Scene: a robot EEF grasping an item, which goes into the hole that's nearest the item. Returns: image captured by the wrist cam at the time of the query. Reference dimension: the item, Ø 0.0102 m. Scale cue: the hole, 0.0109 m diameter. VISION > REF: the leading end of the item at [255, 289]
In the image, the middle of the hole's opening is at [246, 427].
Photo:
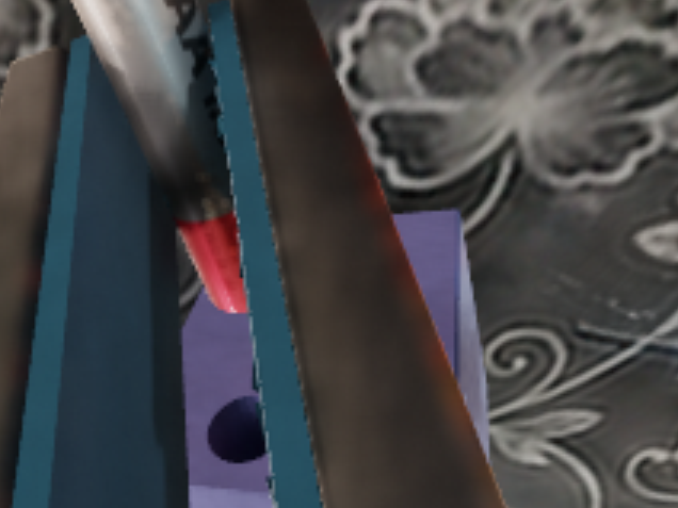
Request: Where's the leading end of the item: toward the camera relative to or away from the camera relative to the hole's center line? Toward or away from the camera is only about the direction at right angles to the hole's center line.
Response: toward

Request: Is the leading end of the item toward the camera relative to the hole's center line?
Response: yes

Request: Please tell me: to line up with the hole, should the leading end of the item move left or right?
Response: left

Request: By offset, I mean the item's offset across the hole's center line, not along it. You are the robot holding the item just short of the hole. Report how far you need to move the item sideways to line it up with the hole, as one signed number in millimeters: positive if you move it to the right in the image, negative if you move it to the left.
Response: -7.0 mm

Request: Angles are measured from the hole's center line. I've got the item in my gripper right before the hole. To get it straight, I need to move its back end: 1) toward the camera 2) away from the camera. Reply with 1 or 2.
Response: 2

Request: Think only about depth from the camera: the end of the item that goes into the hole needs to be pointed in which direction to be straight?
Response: Toward the camera
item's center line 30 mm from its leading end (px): [157, 51]
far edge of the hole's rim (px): [237, 398]
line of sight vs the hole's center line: 44°
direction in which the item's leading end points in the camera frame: [0.33, 0.81, 0.48]
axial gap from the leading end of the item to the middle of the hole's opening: 21.9 mm
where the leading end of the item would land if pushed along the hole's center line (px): [300, 420]
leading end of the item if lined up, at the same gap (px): [195, 300]
